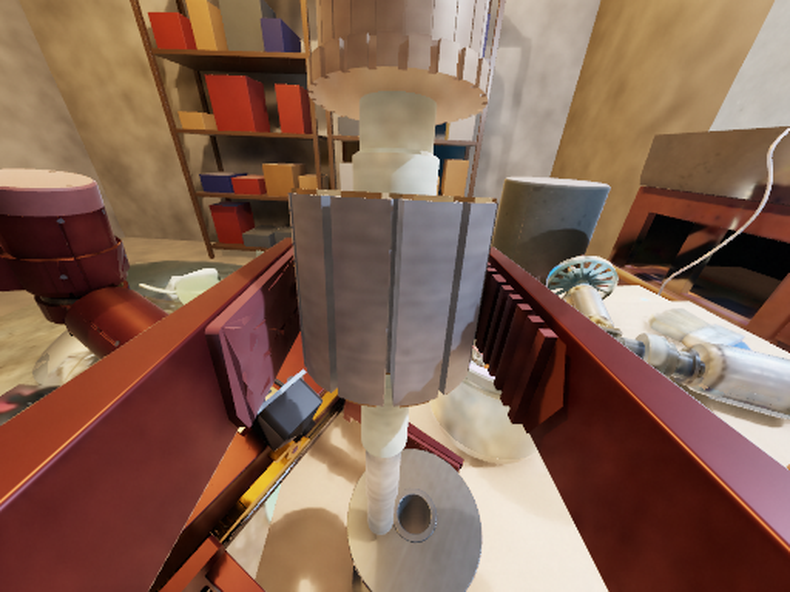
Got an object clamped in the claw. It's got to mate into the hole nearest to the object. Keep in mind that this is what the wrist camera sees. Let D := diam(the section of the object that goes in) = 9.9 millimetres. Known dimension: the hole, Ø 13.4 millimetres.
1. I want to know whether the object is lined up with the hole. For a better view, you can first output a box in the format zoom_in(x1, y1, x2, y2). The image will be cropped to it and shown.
zoom_in(250, 392, 450, 592)
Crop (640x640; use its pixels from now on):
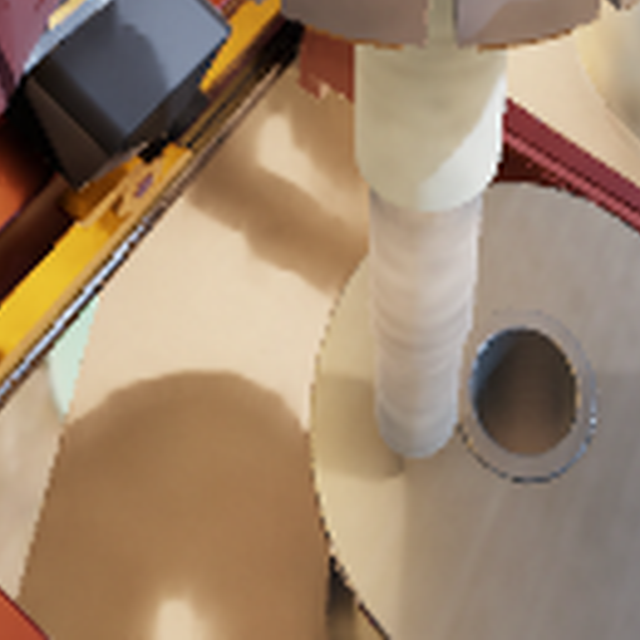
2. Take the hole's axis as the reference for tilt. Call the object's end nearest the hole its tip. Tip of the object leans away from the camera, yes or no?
No
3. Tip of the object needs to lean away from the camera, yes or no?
Yes
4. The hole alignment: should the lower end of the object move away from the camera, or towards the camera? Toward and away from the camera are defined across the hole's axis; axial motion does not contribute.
Away
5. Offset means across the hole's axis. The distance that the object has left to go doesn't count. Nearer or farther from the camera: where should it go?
farther
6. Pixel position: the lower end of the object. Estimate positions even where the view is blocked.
(416, 414)
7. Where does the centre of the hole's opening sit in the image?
(524, 387)
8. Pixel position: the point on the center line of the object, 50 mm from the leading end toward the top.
(429, 108)
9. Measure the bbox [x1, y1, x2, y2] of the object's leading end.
[375, 370, 456, 463]
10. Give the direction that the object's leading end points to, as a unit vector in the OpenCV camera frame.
[-0.05, 0.93, 0.36]
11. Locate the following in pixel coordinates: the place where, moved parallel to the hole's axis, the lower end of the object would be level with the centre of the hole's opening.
(416, 428)
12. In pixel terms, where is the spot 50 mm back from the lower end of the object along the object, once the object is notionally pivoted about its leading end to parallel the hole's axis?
(422, 165)
